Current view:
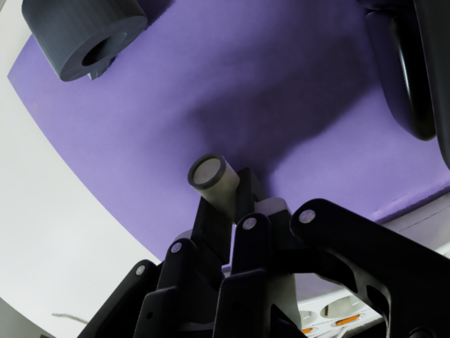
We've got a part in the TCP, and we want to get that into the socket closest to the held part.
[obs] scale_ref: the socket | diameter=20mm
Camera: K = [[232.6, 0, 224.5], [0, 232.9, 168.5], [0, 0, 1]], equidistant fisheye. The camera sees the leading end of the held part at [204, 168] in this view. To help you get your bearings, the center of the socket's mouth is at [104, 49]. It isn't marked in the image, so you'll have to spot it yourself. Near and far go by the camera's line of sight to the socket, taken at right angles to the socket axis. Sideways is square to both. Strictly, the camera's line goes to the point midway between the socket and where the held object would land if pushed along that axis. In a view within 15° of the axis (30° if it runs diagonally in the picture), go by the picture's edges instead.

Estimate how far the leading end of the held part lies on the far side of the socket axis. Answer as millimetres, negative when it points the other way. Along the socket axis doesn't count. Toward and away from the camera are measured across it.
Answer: 0.4

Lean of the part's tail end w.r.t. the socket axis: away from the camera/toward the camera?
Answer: Away

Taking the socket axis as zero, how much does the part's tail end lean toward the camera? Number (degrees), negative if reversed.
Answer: -15

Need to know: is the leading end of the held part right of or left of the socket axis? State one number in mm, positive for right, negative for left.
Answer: 5.4

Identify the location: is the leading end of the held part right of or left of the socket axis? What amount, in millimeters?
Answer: 5.4 mm right

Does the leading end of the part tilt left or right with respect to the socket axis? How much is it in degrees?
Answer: 6 degrees left

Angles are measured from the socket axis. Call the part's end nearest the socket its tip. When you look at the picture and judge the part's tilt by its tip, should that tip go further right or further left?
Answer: The tip should go further right.
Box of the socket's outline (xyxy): [81, 32, 126, 66]
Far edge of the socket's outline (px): [108, 54]
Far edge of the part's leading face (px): [196, 159]
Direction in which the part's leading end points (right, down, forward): [-0.49, -0.59, -0.64]
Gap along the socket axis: 62.3 mm
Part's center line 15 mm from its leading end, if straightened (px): [223, 194]
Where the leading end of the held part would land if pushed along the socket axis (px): [116, 41]
